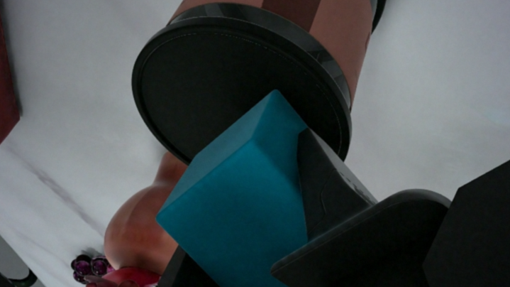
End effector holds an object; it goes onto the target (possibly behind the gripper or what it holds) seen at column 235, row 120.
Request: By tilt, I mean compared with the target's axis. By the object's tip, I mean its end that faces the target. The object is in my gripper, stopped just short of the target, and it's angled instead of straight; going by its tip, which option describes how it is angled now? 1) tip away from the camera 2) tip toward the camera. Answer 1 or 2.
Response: 1
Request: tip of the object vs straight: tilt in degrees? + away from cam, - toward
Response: +24°
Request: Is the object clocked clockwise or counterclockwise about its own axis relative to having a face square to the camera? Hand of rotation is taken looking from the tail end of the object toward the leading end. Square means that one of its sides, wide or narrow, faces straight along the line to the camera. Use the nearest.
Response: clockwise
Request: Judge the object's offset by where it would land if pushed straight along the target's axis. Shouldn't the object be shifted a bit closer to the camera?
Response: No
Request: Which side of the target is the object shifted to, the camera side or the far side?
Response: The camera side, 5 mm.
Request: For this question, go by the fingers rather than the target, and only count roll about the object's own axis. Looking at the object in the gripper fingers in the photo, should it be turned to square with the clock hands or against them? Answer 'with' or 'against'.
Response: against
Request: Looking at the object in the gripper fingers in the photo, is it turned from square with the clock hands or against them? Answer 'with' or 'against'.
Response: with
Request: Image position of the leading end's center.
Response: (271, 167)
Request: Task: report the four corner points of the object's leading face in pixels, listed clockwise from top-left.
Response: (191, 152), (277, 87), (356, 182), (267, 235)
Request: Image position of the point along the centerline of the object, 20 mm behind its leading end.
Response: (263, 196)
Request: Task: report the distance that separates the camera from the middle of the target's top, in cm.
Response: 18.0 cm
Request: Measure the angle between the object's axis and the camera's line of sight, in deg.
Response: 29
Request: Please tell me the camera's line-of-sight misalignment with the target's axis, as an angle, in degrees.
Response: 50
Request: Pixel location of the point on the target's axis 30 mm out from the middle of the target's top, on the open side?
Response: (208, 181)
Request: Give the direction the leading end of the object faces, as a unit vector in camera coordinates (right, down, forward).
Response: [0.18, -0.42, 0.89]
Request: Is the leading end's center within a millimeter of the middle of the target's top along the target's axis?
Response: no
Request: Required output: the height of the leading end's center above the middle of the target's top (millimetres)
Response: 18
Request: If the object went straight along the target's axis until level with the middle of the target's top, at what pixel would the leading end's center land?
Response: (284, 130)
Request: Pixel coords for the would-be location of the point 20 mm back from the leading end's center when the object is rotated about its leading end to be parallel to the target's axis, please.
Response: (255, 213)
